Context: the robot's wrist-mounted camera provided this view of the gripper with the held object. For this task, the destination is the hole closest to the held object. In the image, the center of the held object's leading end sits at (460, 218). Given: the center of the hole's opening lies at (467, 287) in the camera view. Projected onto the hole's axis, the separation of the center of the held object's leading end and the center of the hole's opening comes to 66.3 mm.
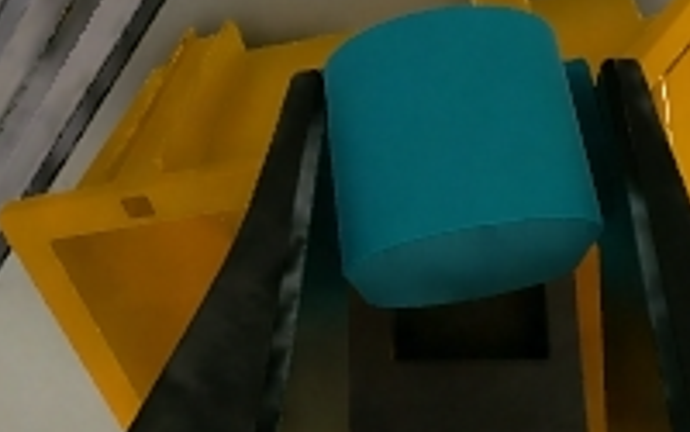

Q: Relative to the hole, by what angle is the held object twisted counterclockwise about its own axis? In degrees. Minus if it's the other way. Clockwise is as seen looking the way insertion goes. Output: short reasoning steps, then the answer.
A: Across its leading end, its midline runs from (424, 225) to (497, 212)
Matched to the hole, that would run from (424, 219) to (498, 218)
So it's rolled about 9° counterclockwise
Final answer: 9
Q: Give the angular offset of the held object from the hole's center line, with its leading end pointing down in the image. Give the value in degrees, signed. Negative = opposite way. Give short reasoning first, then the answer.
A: Leading end at (460, 218)
50 mm back along its center line: (455, 142)
If it were straight, that would be at (451, 117)
The difference has a component of 24.7 px down in the image
At about 6.11 px/mm, that's 24.7 / 6.11 = 4.0 mm
Its back end leans asin(4.0 / 50) = 5° that way, so its leading end points up in the image
Final answer: -5
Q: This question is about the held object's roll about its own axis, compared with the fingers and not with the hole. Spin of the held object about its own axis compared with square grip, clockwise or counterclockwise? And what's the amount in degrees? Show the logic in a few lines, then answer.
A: Across its leading end, its midline runs from (424, 225) to (497, 212)
Square in the fingers, that would run from (424, 219) to (498, 218)
So it's rolled about 9° counterclockwise
Final answer: counterclockwise, 9 degrees
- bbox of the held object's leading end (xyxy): [413, 139, 512, 306]
